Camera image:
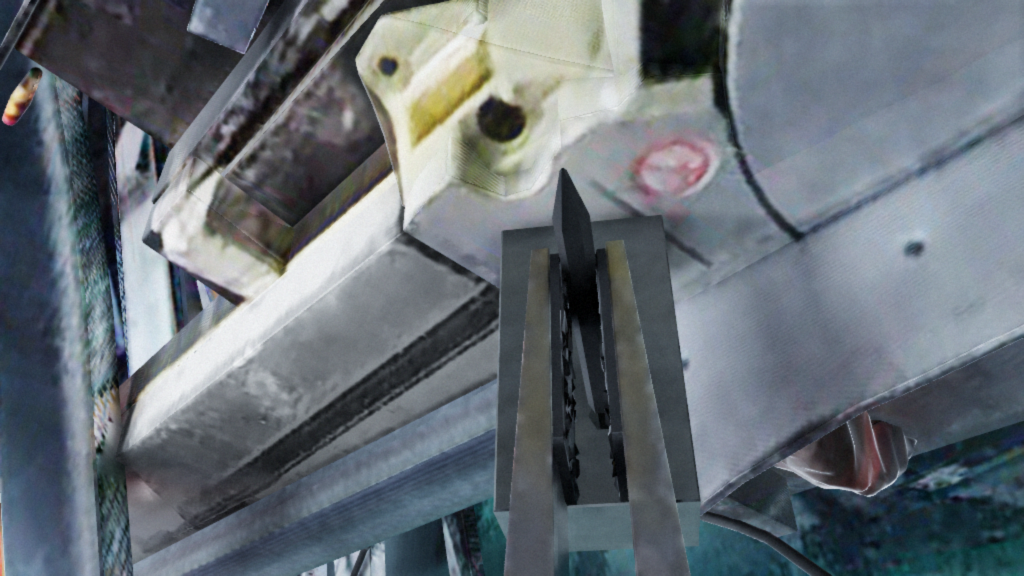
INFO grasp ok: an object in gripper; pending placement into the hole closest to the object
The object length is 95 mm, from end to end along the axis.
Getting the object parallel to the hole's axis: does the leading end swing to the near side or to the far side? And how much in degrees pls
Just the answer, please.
Near side, 1.1°
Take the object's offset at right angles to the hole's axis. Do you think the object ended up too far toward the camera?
No
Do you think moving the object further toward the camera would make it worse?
No
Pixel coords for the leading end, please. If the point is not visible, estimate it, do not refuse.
(601, 403)
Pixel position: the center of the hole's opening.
(605, 414)
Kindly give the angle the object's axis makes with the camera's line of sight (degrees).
28.2°
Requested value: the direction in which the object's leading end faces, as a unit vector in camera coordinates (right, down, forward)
[0.17, 0.58, 0.79]
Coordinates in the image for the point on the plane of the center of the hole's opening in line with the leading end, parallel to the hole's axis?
(602, 404)
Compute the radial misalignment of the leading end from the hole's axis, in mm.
3.4 mm
